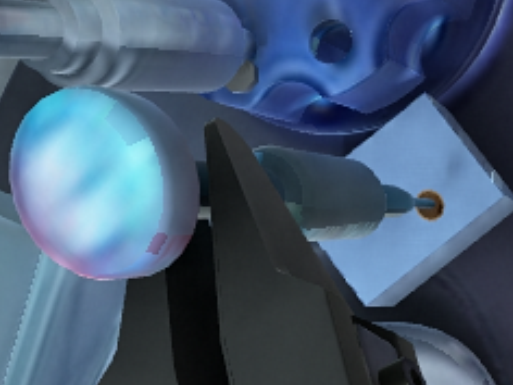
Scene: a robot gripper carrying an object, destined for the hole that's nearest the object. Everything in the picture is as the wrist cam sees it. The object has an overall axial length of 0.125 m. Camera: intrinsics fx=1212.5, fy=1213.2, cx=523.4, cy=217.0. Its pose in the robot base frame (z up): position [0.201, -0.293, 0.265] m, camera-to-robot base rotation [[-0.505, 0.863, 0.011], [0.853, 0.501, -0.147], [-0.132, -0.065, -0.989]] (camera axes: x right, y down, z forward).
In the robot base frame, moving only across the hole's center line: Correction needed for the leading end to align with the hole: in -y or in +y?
-y

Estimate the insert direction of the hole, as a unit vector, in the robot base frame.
[0.00, 0.00, -1.00]

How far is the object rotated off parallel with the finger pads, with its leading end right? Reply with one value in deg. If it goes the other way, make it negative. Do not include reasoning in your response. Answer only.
0

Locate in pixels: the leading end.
(434, 203)

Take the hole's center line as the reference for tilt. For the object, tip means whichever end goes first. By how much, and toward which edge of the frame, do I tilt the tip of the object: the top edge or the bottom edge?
3° toward the bottom edge

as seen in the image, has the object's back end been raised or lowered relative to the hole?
it's been lowered.

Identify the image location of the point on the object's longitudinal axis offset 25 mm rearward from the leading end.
(393, 201)

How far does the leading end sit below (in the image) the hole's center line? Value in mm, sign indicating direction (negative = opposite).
0.2

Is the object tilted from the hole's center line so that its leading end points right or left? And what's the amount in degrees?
5 deg right

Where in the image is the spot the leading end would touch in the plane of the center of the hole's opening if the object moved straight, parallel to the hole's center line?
(439, 205)

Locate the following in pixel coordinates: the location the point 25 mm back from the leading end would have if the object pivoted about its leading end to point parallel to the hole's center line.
(405, 193)

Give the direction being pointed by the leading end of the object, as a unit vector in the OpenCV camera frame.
[0.22, 0.01, 0.98]

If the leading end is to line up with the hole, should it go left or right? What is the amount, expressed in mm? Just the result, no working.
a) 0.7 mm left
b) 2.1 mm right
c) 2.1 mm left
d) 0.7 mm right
c

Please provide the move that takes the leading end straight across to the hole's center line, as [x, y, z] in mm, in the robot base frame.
[0.9, -1.9, 0.0]

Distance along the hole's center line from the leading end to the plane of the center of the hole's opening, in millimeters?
Can't tell exactly from nearly end-on: roughly 0 to 15 mm. A side view would settle it.

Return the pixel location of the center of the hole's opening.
(429, 205)

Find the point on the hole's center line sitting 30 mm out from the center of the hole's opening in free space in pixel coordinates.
(394, 192)

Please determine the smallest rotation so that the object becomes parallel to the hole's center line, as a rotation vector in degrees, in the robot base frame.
[-3, -5, 0]
